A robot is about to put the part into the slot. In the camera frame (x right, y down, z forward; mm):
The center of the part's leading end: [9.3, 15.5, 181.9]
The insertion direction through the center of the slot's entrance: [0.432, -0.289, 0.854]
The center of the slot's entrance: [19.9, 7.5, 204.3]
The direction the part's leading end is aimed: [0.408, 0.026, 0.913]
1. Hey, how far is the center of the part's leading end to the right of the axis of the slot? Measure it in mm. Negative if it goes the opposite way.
+0.6
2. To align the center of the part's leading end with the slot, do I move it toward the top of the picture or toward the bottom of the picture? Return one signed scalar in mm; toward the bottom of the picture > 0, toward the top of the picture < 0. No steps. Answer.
-0.3
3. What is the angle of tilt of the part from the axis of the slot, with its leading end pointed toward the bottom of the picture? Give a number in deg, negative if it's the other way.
+19
